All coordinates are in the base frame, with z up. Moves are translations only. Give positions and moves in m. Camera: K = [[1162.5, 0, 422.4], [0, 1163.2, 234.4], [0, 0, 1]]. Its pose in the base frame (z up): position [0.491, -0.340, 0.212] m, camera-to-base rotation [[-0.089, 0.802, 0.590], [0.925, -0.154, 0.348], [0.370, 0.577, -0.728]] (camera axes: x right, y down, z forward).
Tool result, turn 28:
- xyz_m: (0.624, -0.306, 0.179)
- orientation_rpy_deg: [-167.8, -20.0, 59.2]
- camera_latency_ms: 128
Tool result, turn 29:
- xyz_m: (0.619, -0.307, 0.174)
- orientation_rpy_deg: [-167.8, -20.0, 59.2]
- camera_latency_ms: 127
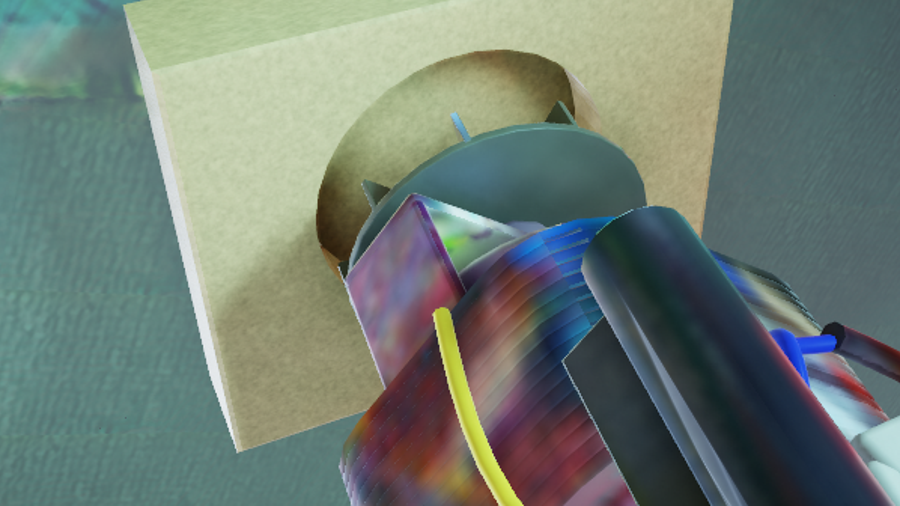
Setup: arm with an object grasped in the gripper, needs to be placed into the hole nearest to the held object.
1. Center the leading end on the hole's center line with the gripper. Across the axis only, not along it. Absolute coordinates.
(0.614, -0.310, 0.174)

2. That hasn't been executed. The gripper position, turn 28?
(0.624, -0.306, 0.179)

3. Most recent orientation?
[-167.8, -20.0, 59.2]
